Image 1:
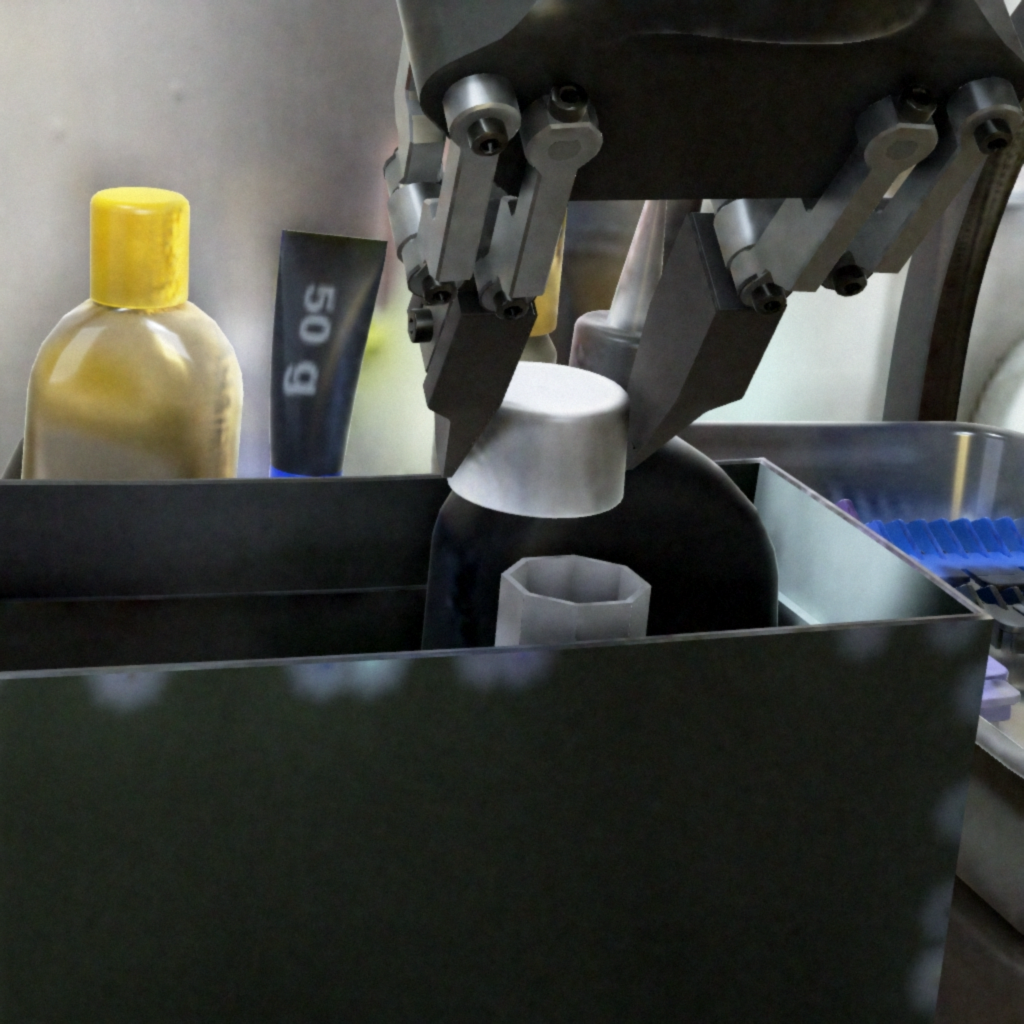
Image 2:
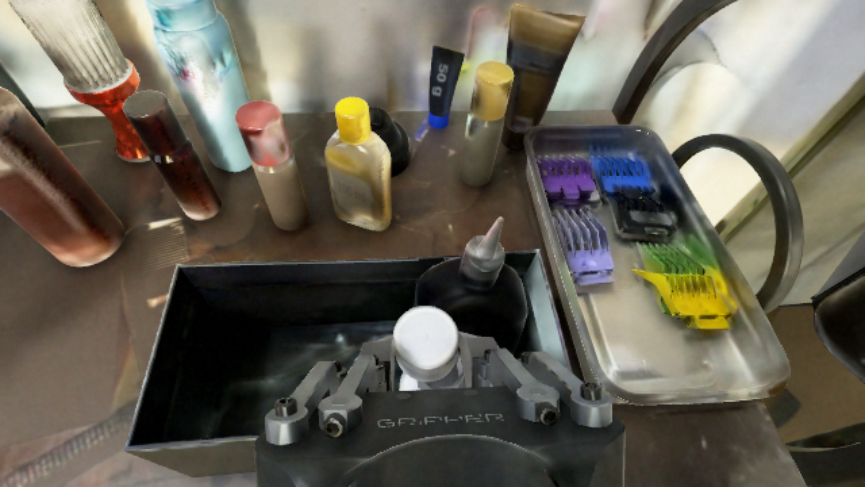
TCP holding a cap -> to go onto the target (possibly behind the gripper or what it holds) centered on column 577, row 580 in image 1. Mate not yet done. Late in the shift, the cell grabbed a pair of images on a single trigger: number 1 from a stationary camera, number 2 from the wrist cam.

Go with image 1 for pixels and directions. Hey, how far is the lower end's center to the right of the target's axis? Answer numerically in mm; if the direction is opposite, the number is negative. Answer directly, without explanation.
-9.2

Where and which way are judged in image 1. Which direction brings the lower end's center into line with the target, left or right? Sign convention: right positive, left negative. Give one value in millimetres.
9.2

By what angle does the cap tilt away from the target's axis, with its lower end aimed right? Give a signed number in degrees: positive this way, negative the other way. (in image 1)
0.4

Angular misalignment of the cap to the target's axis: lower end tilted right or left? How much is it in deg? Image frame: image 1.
Right, 0.4 degrees

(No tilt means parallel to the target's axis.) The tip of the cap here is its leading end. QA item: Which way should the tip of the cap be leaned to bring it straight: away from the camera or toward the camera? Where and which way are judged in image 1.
The tip should be leaned 1.8° toward the camera.

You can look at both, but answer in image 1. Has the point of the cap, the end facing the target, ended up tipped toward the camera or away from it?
Away from it
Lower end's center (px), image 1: (535, 487)
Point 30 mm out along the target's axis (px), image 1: (593, 423)
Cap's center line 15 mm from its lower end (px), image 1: (542, 408)
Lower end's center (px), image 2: (426, 350)
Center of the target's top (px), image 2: (441, 366)
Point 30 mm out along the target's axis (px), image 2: (445, 345)
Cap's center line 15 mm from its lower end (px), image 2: (427, 339)
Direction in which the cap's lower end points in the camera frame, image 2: [-0.04, 0.54, 0.84]
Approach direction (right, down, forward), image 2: [-0.06, 0.56, 0.82]
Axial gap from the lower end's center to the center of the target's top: 17.1 mm
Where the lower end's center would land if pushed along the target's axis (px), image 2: (424, 361)
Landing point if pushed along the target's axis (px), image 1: (527, 576)
